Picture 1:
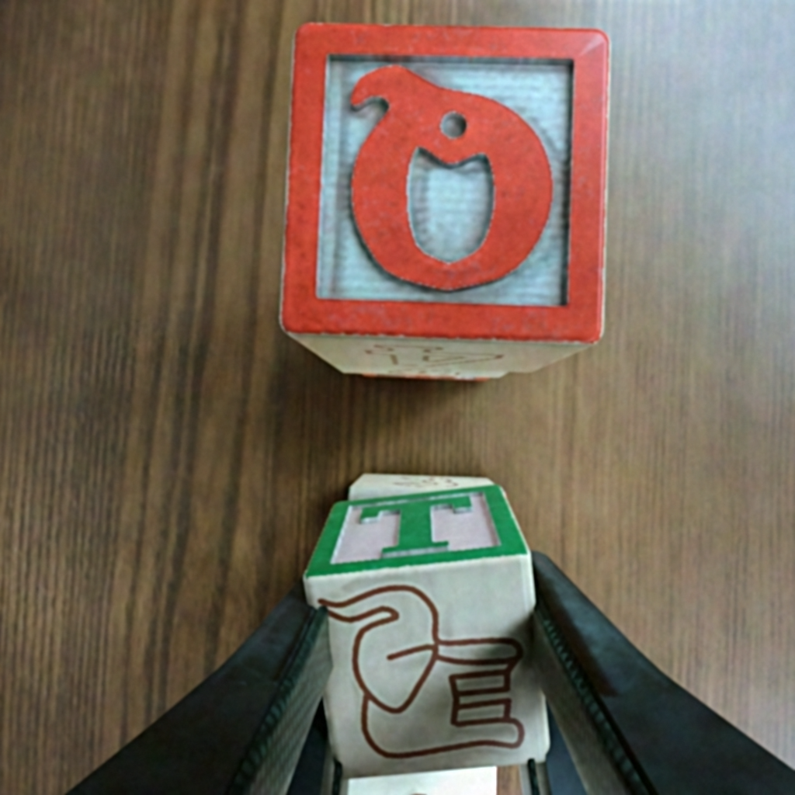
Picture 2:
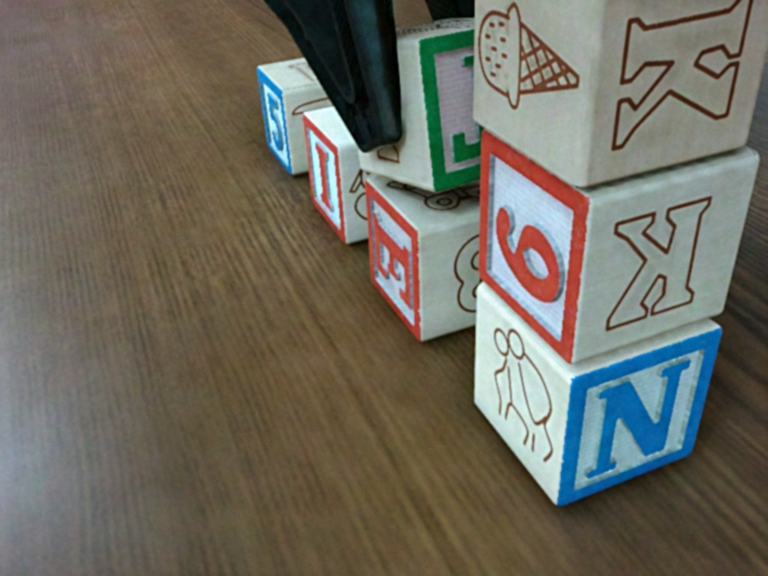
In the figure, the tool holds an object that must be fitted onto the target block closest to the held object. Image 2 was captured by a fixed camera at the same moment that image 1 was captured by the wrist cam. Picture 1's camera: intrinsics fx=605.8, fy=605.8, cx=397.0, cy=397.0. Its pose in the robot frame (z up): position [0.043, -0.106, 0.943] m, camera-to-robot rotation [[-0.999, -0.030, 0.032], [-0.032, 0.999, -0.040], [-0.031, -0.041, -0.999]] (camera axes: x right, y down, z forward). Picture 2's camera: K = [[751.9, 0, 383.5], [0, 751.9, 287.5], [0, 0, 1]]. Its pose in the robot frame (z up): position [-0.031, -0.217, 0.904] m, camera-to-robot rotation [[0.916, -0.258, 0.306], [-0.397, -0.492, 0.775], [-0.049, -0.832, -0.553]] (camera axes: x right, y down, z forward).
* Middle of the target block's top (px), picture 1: (425, 569)
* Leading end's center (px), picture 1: (426, 571)
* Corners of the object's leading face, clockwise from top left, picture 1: (333, 501), (500, 482), (517, 640), (356, 656)
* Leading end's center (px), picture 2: (449, 166)
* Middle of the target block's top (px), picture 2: (448, 187)
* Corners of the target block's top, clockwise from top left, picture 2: (362, 176), (475, 150), (542, 198), (416, 231)
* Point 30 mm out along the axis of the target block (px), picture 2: (448, 54)
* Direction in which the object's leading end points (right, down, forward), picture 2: [0.13, 0.91, 0.39]
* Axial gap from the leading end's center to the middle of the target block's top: 0.54 cm
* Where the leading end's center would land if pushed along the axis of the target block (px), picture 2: (450, 188)
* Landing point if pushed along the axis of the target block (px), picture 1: (425, 564)
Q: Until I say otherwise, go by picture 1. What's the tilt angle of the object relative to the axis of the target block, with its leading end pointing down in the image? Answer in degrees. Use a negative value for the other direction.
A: -11.5
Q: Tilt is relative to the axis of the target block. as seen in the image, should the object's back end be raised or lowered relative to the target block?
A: it should be raised.
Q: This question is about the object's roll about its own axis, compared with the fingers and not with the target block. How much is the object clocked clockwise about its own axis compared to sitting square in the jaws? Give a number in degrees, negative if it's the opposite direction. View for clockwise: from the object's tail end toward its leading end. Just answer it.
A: -5.5
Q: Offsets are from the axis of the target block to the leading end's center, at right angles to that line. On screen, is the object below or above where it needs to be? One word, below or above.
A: above
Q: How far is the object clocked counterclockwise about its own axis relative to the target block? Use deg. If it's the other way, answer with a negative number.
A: 8.8
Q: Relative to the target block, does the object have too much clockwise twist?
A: No.
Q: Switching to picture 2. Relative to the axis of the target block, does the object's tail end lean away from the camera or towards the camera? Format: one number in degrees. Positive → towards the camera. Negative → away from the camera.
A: -10.1
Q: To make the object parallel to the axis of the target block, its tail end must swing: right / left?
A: Right
